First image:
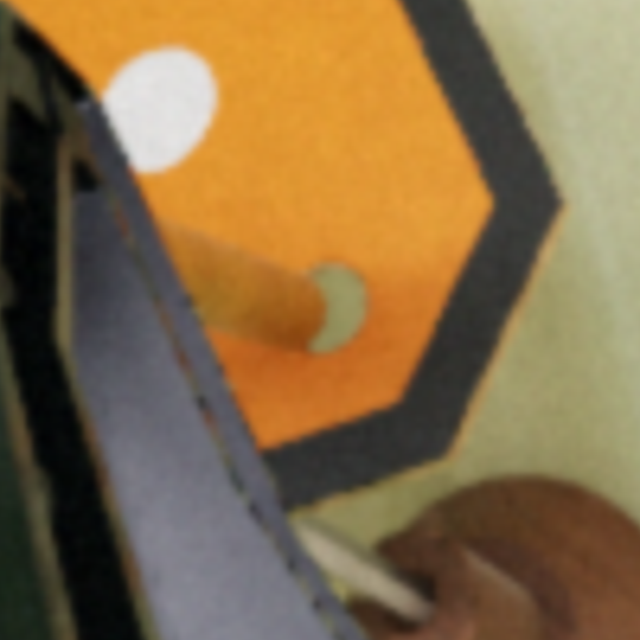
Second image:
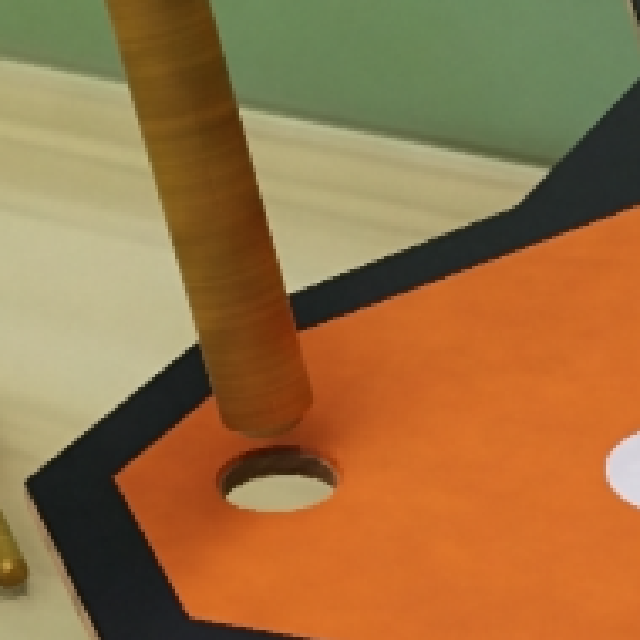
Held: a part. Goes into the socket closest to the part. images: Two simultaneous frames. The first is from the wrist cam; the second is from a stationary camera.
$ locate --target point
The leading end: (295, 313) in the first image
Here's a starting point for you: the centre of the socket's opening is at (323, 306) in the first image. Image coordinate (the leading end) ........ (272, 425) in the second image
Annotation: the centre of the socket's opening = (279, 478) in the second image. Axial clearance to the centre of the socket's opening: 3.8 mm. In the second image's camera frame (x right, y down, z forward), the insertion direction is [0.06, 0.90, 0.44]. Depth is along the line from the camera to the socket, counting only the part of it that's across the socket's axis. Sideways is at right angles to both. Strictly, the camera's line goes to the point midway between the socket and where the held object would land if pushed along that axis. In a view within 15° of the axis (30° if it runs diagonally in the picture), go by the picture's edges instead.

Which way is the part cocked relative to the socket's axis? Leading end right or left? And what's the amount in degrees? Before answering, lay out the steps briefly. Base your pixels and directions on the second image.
Leading end at (272, 425)
30 mm back along its center line: (181, 88)
If it were straight, that would be at (248, 91)
The difference has a component of 67.6 px left
At about 12.7 px/mm, that's 67.6 / 12.7 = 5.3 mm
Its rear end leans asin(5.3 / 30) = 10° that way, so its leading end points right
Final answer: 10° right
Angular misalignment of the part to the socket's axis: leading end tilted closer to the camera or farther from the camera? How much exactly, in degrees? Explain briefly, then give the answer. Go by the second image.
If it were straight, the part would be seen about 60° from end-on
It's seen about 67° from end-on
Its rear end leans 67 - 60 = 7° farther from the camera, so its leading end points closer to the camera
Final answer: 7° closer
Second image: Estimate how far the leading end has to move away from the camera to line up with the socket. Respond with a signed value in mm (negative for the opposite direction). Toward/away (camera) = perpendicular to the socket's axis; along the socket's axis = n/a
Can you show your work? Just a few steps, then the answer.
The second image: leading end at (272, 425), socket at (279, 478)
The first image: leading end at (295, 313), socket at (323, 306)
Let g be the gap along the axis, d the offset away from the second image's camera, and s the offset to the right in the second image
s ≈ -0.3 mm
In the second image it looks 4.4 mm out along the axis: 0.86 g + 0.51 d = 4.4
In the first image it looks 2.3 mm across the axis (down is positive): 1.0 d - 0.07 s = 2.3
Solving: g = 3.8 mm, d = 2.3 mm
Final answer: -2.3
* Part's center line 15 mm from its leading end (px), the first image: (238, 293)
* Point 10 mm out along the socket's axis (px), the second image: (271, 372)
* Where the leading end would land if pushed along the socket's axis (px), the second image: (274, 464)
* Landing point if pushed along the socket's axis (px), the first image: (310, 325)
